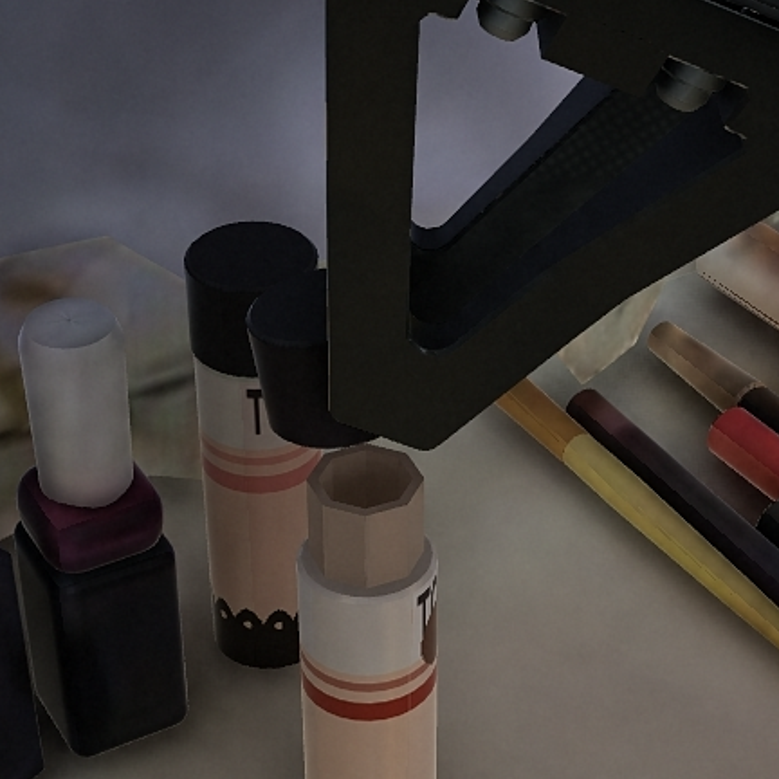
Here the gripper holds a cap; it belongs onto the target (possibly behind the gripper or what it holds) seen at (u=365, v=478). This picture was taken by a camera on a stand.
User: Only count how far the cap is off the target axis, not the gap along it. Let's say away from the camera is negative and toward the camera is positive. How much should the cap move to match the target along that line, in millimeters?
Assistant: +3.2 mm
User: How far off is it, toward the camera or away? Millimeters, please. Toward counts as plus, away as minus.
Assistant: -3.2 mm
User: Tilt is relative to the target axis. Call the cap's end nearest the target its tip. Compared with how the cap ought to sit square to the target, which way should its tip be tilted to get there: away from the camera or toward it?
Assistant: Away from the camera
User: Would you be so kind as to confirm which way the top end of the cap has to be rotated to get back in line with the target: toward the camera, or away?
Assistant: Toward
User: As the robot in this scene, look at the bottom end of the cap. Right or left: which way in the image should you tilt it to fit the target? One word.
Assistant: left
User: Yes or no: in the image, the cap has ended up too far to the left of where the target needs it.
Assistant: Yes
